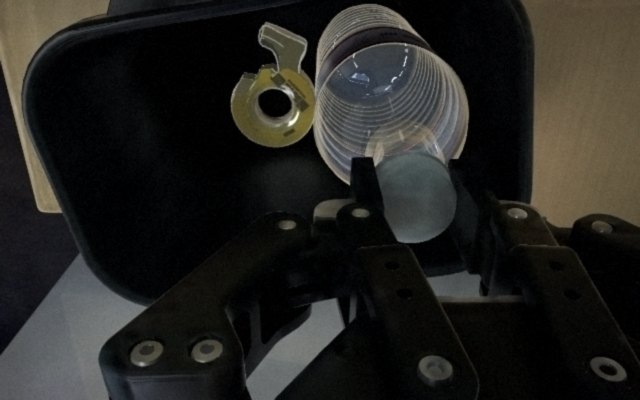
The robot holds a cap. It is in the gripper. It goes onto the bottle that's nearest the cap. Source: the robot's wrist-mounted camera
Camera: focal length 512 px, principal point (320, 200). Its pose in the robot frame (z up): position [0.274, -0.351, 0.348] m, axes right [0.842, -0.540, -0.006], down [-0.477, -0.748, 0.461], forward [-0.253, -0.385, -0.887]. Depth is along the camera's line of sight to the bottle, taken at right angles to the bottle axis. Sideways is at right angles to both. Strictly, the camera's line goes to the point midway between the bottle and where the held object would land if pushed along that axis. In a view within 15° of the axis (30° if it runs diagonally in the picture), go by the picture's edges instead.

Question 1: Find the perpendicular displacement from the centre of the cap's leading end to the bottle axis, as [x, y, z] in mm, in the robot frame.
[2.8, 5.7, 0.0]
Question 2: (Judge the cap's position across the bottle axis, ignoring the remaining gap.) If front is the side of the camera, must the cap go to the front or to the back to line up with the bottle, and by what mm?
To the front, 6.2 mm.
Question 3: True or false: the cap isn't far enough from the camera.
False
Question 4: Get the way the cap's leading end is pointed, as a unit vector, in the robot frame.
[0.00, 0.01, -1.00]
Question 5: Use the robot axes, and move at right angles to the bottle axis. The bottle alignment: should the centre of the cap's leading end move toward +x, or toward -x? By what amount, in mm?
+x, 2.8 mm
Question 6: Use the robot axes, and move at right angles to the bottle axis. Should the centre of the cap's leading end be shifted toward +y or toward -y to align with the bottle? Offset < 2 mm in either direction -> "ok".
+y
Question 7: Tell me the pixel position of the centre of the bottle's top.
(407, 169)
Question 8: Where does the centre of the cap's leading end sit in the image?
(408, 190)
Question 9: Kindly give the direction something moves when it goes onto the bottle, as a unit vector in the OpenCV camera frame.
[0.01, -0.46, 0.89]
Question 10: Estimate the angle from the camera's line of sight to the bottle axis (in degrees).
26°
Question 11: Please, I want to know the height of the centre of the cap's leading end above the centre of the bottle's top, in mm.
2.8 mm
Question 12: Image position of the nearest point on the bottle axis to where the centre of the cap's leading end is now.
(408, 173)
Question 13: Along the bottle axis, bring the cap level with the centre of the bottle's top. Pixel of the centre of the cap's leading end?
(407, 186)
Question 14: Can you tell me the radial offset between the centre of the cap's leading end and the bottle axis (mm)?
6.4 mm
